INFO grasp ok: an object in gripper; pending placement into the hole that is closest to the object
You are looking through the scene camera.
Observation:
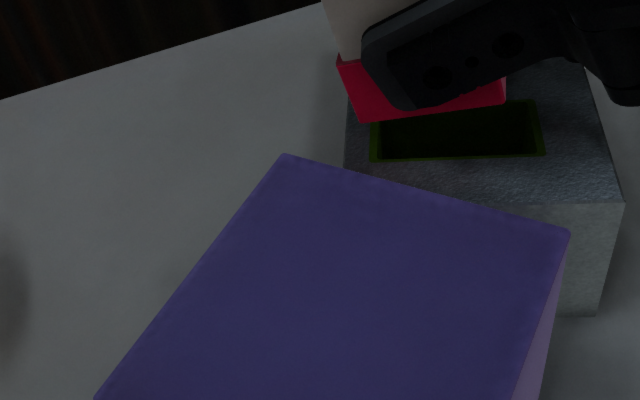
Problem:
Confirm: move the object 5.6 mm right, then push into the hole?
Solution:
Not yet. Tilt the object's top 12.6° right and 2.2° away from the camera, pivoting on its leading end. Roll it 6.9° counterclockwise, as seen from its top. Then make that move, and push it straight in.
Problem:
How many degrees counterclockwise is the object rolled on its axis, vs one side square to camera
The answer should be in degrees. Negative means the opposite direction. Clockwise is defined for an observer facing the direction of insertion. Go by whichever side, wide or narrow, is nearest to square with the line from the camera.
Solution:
-15.3
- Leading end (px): (432, 91)
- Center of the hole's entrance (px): (453, 130)
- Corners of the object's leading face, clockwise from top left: (368, 80), (506, 58), (505, 104), (358, 124)
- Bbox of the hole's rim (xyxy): [376, 101, 537, 159]
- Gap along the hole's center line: 13.9 mm
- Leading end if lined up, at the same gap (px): (454, 88)
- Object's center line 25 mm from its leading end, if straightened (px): (431, 5)
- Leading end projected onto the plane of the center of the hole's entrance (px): (432, 132)
